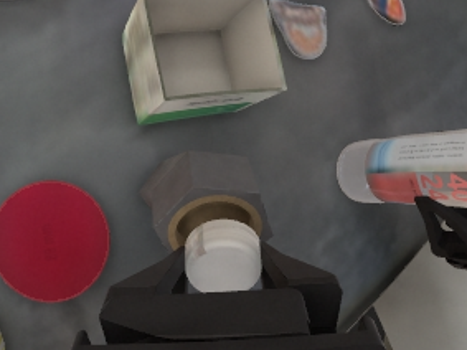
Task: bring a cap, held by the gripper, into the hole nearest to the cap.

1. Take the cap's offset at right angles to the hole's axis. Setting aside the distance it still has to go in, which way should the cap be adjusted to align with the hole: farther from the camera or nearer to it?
Nearer
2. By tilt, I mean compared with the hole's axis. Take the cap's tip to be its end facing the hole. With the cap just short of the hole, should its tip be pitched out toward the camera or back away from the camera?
Out toward the camera
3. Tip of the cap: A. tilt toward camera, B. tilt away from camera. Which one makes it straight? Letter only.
A
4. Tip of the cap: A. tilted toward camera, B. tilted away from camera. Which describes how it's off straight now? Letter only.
B
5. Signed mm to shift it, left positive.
2.7 mm
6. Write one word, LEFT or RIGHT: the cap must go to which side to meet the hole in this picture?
LEFT
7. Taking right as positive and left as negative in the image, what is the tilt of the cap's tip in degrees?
5.7°
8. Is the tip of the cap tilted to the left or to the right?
The tip is tilted to the right.
